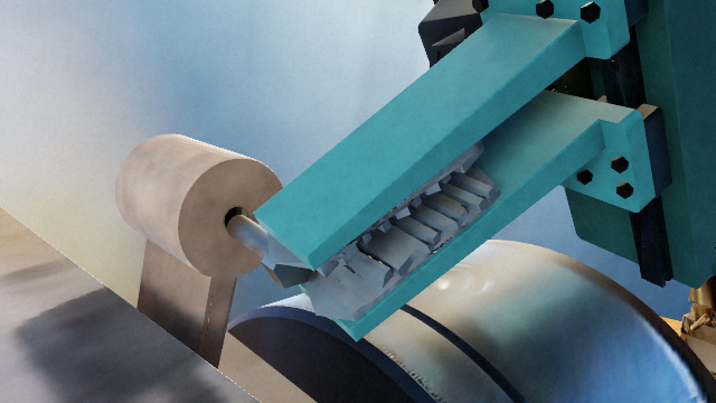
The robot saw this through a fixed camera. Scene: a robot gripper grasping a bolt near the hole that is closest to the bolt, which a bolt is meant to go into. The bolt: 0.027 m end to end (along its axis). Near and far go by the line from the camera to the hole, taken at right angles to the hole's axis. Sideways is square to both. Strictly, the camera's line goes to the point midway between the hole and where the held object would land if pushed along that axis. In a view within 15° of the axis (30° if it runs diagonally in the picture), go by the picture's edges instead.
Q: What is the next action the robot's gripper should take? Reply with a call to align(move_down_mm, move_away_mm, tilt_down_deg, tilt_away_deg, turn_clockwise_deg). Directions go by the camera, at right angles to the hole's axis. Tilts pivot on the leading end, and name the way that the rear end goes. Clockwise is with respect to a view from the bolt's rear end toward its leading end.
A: align(-1.3, 2.4, -4, 2, 0)
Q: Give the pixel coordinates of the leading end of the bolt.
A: (238, 226)
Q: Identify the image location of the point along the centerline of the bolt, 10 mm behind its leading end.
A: (257, 239)
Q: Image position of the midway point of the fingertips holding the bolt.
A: (307, 273)
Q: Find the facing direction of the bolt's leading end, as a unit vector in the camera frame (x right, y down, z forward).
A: [-0.60, -0.27, 0.75]
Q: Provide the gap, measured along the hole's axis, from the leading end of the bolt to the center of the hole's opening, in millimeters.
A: 5.8 mm
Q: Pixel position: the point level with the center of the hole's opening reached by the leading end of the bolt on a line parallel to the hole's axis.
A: (226, 220)
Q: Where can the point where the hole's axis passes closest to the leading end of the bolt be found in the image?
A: (247, 225)
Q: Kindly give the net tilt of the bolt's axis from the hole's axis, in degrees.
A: 4°
